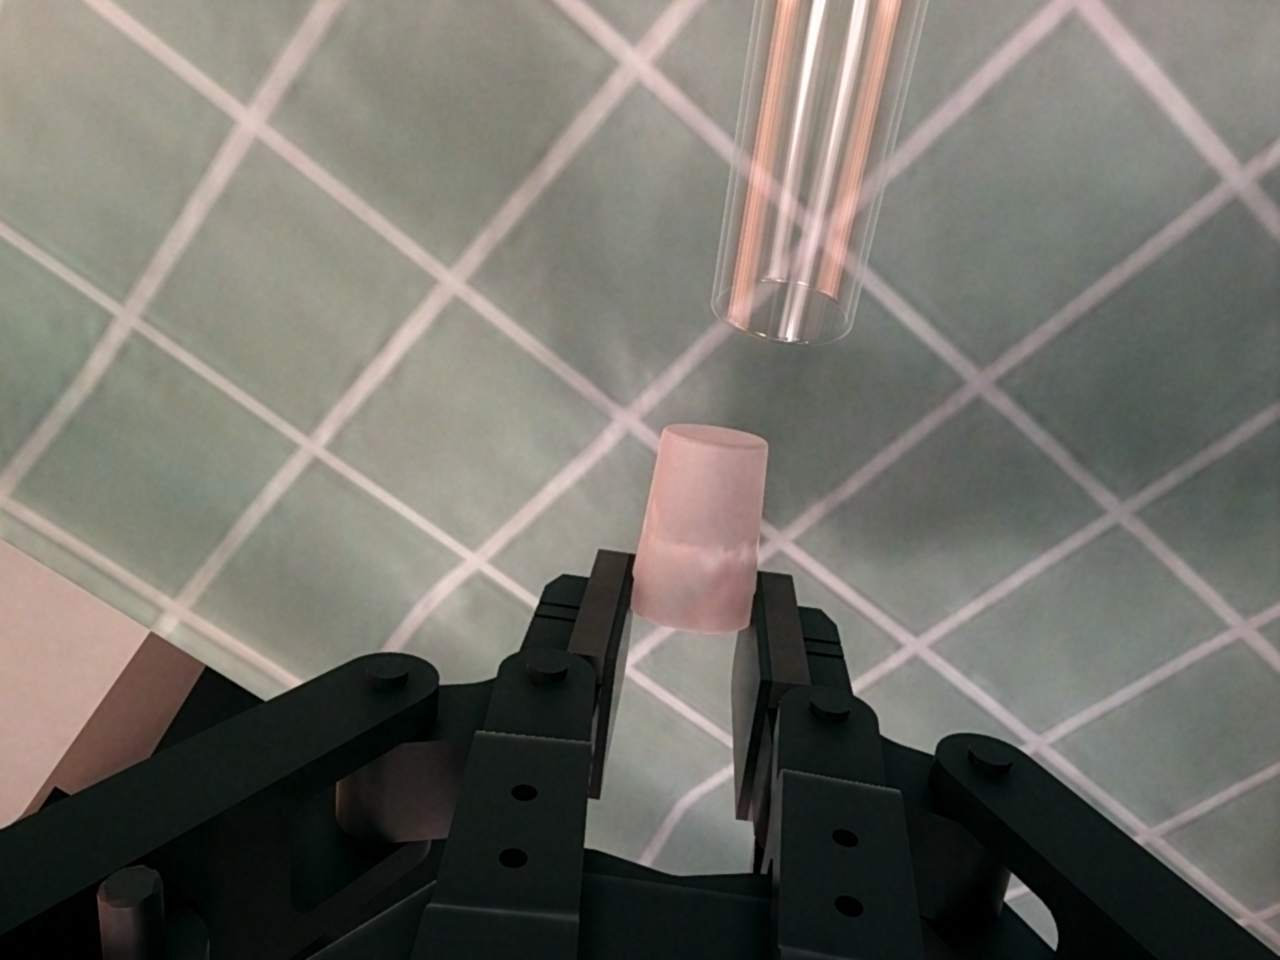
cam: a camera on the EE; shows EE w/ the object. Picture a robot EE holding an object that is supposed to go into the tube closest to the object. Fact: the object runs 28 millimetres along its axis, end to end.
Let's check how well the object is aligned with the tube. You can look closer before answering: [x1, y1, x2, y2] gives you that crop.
[470, 210, 1050, 790]
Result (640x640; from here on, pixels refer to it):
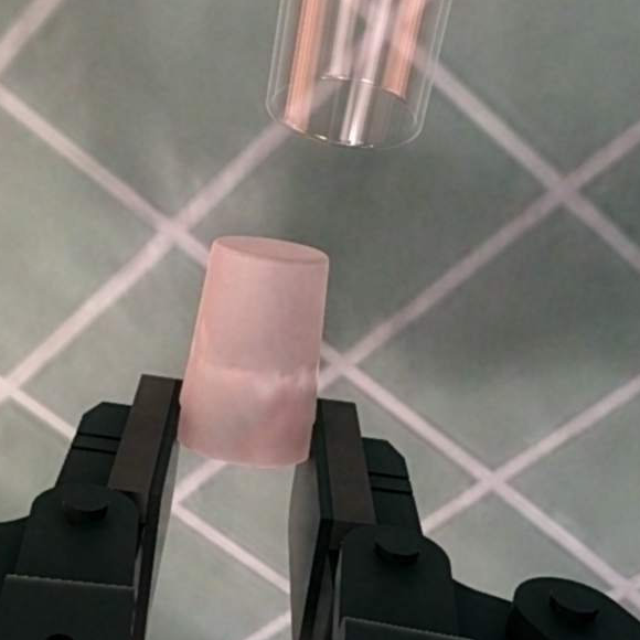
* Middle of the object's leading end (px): x=271, y=246
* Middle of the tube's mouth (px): x=343, y=113
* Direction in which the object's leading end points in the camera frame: [0.13, -0.97, -0.21]
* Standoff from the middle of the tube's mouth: 20 mm
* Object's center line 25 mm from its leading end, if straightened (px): x=248, y=388
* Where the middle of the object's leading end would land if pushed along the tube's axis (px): x=292, y=114
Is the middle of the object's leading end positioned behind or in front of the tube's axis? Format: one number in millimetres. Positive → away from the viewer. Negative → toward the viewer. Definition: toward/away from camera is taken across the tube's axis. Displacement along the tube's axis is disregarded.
-3
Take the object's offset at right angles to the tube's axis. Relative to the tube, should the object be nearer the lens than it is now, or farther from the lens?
Farther
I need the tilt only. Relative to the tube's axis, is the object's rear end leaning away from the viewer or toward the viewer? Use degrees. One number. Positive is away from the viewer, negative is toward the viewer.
-23
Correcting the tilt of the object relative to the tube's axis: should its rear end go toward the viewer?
No
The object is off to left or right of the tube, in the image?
Left
